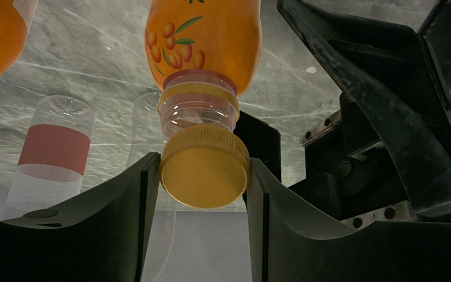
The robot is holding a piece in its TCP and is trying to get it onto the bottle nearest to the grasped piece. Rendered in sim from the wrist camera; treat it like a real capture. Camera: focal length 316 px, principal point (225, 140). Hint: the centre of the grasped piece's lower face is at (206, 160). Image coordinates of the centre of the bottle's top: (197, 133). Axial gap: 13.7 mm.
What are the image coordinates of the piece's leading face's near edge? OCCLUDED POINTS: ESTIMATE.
(209, 125)
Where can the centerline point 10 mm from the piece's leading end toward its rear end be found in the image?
(204, 175)
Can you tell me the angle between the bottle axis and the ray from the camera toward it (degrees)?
65.4
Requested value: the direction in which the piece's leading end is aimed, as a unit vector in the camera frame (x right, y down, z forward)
[0.02, -0.61, 0.79]
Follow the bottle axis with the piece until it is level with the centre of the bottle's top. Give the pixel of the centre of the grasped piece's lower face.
(207, 133)
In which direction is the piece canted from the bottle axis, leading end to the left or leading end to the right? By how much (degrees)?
2.0° right
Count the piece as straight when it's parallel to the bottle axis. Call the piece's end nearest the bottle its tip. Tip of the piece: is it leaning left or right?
Right.
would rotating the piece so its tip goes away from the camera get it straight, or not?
no
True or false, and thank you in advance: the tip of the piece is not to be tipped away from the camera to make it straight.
True
